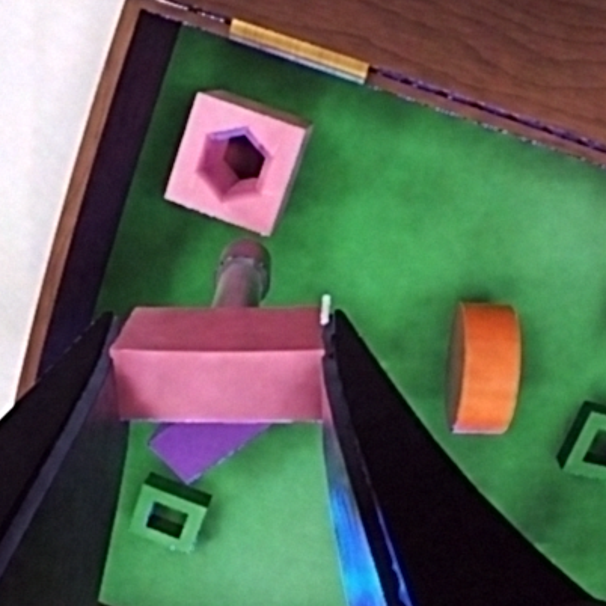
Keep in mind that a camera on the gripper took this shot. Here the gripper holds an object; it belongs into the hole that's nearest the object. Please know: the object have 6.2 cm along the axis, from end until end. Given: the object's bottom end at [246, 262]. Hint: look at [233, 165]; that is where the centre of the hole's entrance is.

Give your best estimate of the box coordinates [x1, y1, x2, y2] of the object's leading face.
[220, 237, 271, 287]
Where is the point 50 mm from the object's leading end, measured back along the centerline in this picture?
[225, 354]
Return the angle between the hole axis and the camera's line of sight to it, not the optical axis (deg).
13.1 degrees
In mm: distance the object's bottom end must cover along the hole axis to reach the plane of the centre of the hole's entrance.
Unclear from nearly end-on: roughly 1 to 18 mm. A look from the side would help.
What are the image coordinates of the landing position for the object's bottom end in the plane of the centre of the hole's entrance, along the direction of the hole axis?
[251, 254]
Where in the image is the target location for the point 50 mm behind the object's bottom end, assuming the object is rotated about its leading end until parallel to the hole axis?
[191, 343]
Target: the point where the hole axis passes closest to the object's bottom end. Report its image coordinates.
[226, 169]
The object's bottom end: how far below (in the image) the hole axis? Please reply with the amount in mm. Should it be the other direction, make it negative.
20.7
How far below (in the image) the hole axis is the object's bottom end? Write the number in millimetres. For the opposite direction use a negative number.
20.7
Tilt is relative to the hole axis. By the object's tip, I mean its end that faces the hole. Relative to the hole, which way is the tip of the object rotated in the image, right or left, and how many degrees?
Left, 6.0 degrees
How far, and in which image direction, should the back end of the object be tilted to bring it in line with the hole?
6.0° to the left
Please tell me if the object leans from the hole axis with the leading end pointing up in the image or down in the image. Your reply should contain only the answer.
Up
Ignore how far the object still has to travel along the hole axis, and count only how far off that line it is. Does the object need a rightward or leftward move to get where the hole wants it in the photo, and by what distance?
Leftward, 4.0 mm
